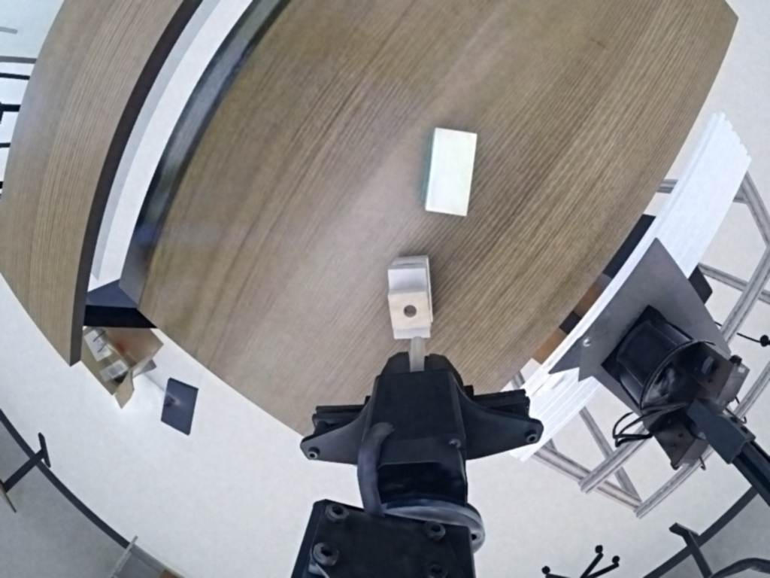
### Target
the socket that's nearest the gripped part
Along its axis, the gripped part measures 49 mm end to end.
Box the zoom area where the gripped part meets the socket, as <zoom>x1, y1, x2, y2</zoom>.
<zoom>370, 290, 480, 400</zoom>
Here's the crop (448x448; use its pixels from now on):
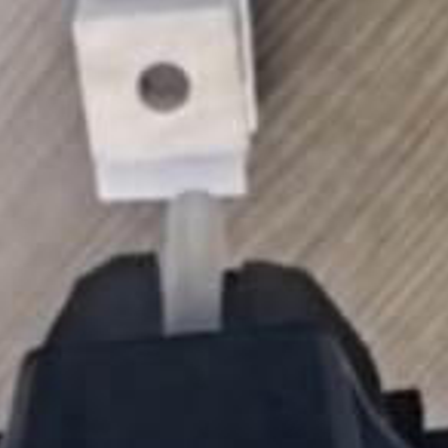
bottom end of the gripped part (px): [194, 212]
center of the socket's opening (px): [163, 87]
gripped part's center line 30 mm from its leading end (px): [199, 326]
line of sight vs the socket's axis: 21°
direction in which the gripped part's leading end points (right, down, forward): [0.06, -0.41, 0.91]
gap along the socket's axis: 42 mm
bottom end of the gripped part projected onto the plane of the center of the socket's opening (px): [196, 115]
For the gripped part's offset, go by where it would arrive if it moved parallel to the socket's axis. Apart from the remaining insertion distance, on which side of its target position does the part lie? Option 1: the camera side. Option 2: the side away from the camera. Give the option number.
2
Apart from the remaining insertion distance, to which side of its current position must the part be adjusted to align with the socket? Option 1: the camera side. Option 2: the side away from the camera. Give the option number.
1
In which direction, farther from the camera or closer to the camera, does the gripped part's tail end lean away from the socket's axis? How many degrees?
farther, 7°
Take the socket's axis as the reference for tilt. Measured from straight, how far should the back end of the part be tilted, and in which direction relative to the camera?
7°, toward the camera
